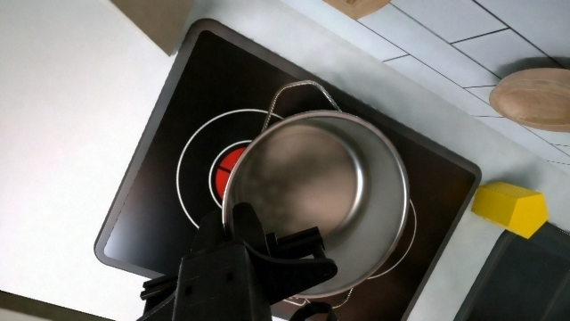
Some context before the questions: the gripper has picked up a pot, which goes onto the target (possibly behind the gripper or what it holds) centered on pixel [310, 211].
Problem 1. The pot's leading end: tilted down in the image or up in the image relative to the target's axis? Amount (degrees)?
down, 0.5°
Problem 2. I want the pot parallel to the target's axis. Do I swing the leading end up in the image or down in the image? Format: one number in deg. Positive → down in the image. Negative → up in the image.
-0.5
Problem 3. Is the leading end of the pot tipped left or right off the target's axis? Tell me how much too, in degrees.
right, 0.7°
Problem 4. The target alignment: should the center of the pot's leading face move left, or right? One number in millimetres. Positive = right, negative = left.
+8.7
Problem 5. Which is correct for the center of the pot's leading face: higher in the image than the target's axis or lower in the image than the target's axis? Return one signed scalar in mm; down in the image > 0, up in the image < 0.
-20.6
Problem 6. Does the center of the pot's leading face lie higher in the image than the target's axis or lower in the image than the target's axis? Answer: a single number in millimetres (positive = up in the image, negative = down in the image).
+20.6
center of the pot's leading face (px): (301, 187)
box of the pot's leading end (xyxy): [238, 125, 358, 246]
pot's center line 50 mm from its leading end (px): (320, 208)
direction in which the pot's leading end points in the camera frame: [-0.19, -0.17, 0.97]
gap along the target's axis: 3.4 mm
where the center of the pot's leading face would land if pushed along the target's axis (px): (300, 186)
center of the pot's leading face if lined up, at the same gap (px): (311, 212)
